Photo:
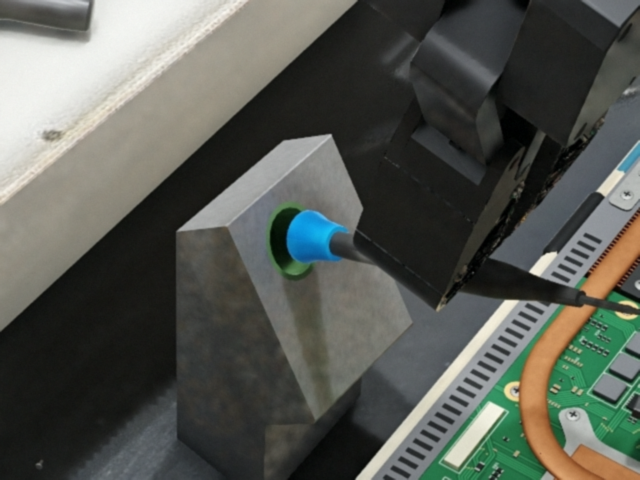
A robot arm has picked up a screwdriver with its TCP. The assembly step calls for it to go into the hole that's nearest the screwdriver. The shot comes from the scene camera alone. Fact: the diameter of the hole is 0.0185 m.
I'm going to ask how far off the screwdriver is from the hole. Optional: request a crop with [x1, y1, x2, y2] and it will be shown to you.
[220, 150, 370, 300]
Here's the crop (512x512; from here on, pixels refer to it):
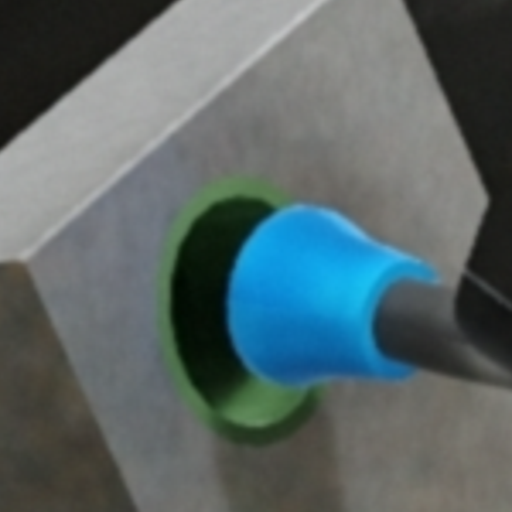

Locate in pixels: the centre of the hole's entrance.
[248, 311]

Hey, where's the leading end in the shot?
[283, 292]

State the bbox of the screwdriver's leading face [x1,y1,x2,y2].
[218, 205, 346, 379]

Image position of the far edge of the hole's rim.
[325, 302]

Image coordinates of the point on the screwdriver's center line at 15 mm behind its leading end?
[416, 322]

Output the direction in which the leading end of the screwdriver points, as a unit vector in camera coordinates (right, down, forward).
[-0.70, -0.16, 0.69]

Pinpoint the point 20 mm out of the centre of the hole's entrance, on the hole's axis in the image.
[436, 291]

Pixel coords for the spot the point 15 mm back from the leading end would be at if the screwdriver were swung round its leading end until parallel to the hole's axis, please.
[424, 277]

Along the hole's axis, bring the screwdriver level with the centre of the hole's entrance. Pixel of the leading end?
[237, 297]

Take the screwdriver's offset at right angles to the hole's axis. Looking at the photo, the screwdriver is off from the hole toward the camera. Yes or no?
Yes

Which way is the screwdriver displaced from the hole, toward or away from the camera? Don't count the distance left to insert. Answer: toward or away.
toward

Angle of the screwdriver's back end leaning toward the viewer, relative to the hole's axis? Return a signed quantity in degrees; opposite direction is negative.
4

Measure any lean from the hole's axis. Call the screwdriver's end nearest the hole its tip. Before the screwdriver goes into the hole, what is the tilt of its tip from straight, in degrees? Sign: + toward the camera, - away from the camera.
-4°

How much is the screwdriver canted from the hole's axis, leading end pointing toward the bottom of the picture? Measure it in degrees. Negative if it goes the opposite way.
-13

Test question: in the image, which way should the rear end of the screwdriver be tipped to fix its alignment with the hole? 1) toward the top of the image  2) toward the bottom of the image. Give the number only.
1

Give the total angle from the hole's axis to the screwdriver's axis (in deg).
14 degrees
